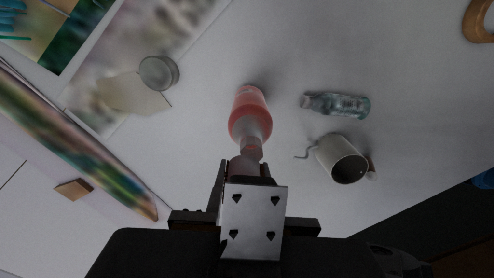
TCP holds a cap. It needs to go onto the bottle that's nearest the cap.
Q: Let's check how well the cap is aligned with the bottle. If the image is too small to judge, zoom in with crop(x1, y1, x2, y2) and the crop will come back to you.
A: crop(210, 110, 310, 210)
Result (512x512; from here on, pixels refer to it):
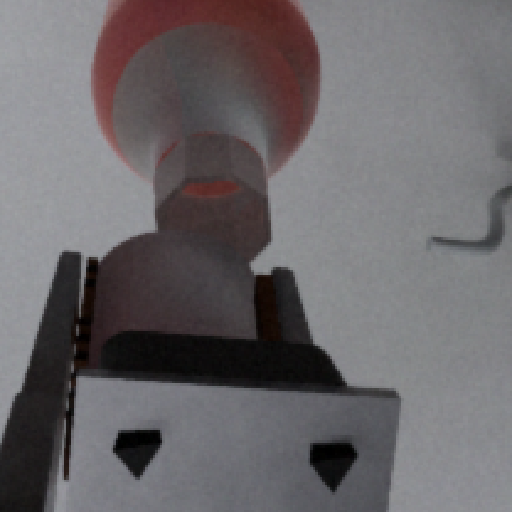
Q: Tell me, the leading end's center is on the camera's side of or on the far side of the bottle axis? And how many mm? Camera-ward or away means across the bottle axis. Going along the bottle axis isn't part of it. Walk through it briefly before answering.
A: Leading end at (173, 295), bottle at (213, 226)
Gap along the axis ≈ 15.3 mm
Pushed straight on, it lands at (173, 251)
Its miss has a component of 23.9 px away from the camera
Scale that way ≈ 4.27 px/mm
Offset = 23.9 / 4.27 = 5.6 mm
Final answer: 5.6 mm to the far side
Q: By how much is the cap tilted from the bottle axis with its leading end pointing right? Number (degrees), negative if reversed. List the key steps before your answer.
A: Leading end at (173, 295)
10 mm back along its center line: (173, 334)
If it were straight, that would be at (173, 328)
The difference has a component of 0.4 px left
At about 5.62 px/mm, that's 0.4 / 5.62 = 0.1 mm
Its rear end leans asin(0.1 / 10) = 1° that way, so its leading end points right
Final answer: +1
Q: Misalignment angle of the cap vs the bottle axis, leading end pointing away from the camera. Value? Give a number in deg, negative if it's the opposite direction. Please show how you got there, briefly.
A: If it were straight, the cap would be seen about 35° from end-on
It's seen about 43° from end-on
Its rear end leans 43 - 35 = 8° away from the camera, so its leading end points towards the camera
Final answer: -8
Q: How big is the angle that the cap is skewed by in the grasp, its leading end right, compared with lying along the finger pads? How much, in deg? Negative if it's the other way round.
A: 0
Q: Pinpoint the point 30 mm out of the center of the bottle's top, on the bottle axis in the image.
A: (219, 317)
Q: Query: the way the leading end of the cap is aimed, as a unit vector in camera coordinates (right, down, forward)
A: [-0.01, -0.56, 0.83]
